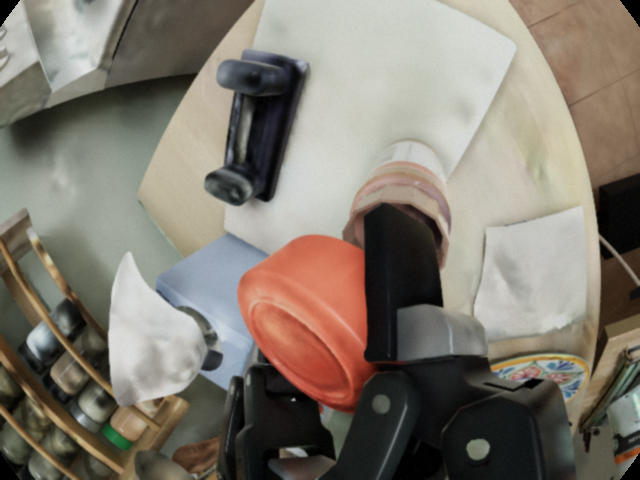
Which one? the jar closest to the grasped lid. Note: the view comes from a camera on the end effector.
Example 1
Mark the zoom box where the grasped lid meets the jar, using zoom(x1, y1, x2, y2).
zoom(230, 80, 580, 430)
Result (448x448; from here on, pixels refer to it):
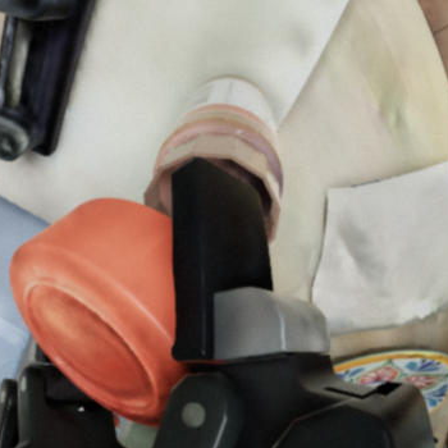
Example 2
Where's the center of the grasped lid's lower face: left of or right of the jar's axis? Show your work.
Leading end at (140, 298), jar at (210, 216)
Gap along the axis ≈ 43.7 mm
Pushed straight on, it lands at (178, 204)
Its miss has a component of 34.4 px left
Scale that way ≈ 2.89 px/mm
Offset = 34.4 / 2.89 = 11.9 mm
Answer: left
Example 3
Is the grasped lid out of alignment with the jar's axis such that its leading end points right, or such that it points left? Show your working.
Leading end at (140, 298)
20 mm back along its center line: (86, 351)
If it were straight, that would be at (111, 365)
The difference has a component of 28.1 px left
At about 4.62 px/mm, that's 28.1 / 4.62 = 6.1 mm
Its back end leans asin(6.1 / 20) = 18° that way, so its leading end points right
Answer: right
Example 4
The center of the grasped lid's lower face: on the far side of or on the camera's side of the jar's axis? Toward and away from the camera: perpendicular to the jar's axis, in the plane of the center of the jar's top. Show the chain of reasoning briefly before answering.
Leading end at (140, 298), jar at (210, 216)
Gap along the axis ≈ 43.7 mm
Pushed straight on, it lands at (178, 204)
Its miss has a component of 2.2 px towards the camera
Scale that way ≈ 2.38 px/mm
Offset = 2.2 / 2.38 = 0.9 mm
Answer: camera's side
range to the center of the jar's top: 11.8 cm
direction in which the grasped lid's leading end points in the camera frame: [0.62, -0.42, 0.67]
